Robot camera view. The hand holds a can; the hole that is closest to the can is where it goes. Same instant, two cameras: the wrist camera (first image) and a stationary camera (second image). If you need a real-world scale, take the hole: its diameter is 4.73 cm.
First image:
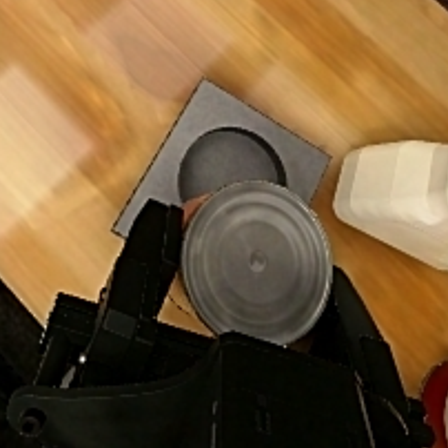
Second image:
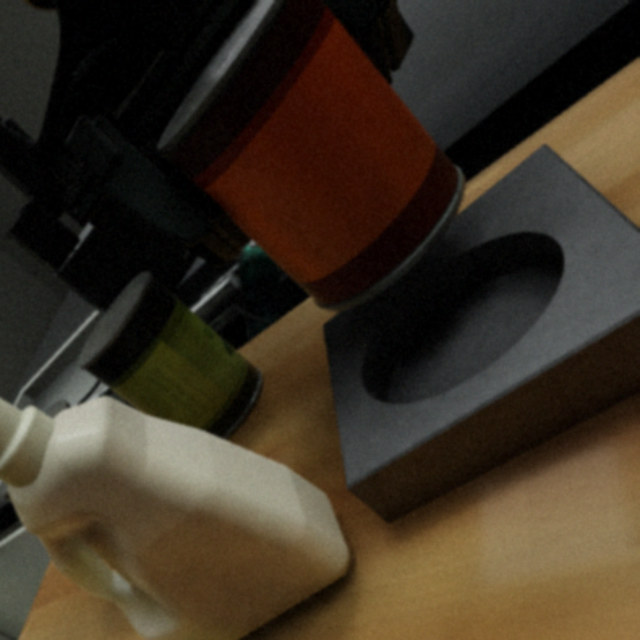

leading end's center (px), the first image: [212, 255]
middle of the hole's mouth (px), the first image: [233, 182]
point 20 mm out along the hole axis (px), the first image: [245, 178]
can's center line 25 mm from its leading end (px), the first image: [228, 257]
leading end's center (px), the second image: [384, 243]
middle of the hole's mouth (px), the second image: [449, 319]
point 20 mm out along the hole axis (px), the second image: [397, 262]
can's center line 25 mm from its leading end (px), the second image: [322, 175]
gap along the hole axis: 12.2 mm
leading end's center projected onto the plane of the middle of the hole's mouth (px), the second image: [412, 274]
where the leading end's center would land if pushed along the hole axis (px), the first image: [206, 254]
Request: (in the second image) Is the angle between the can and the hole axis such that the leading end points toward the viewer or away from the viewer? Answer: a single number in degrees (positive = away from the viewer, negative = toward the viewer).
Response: 0
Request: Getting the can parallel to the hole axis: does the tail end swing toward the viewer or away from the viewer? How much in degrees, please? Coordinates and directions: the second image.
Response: 0°
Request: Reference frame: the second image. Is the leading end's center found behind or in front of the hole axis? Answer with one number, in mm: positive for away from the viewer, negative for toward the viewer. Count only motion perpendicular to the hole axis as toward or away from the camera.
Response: 30.5
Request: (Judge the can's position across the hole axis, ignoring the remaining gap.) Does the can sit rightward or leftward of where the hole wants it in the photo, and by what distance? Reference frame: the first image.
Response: Leftward, 12.3 mm
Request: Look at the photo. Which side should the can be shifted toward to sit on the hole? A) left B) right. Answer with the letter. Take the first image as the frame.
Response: B
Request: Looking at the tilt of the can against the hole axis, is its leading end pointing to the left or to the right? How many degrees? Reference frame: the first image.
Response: 0°
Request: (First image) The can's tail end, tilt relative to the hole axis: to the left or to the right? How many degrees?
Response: 0°
